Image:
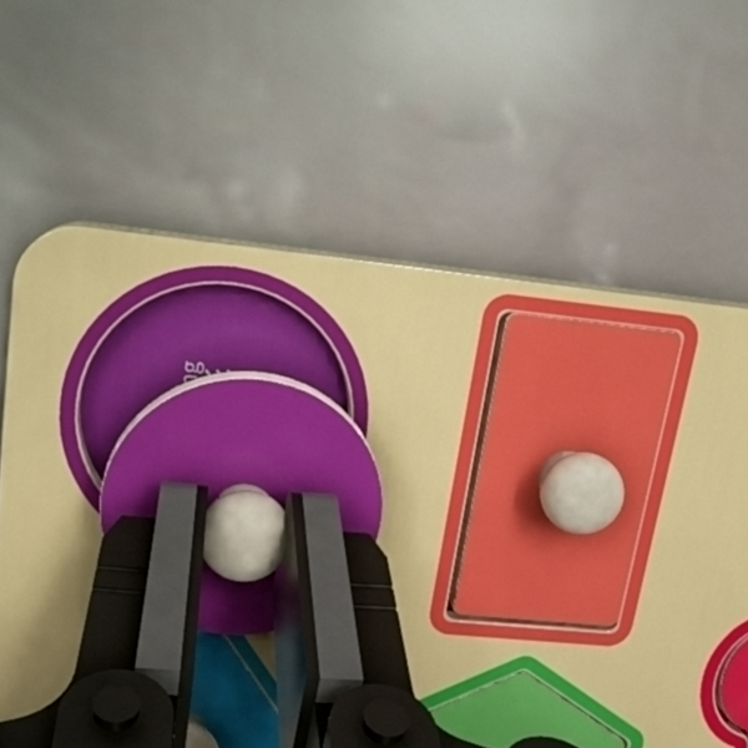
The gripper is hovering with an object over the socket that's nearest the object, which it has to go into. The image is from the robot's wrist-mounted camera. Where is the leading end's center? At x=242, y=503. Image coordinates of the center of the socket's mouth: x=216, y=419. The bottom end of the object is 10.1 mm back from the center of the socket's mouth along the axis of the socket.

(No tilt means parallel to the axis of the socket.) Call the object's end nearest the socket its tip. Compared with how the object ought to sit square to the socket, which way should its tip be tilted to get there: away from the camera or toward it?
Away from the camera

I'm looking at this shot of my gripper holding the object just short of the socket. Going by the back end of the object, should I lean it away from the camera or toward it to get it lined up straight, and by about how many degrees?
Toward the camera, 3.9°

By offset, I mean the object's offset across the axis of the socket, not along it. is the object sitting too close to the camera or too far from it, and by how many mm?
too far from the camera, 10.7 mm

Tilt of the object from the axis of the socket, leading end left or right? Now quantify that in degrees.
1.2 degrees right

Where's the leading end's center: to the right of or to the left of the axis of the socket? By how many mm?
2.6 mm right

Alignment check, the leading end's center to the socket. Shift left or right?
left
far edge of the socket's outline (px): x=230, y=545
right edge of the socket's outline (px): x=351, y=404
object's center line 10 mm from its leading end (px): x=244, y=532
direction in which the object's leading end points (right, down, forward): [-0.10, -0.31, 0.94]
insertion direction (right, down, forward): [-0.11, -0.25, 0.96]
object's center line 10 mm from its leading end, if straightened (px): x=245, y=528
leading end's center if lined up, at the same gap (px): x=217, y=438
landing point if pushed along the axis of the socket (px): x=239, y=480
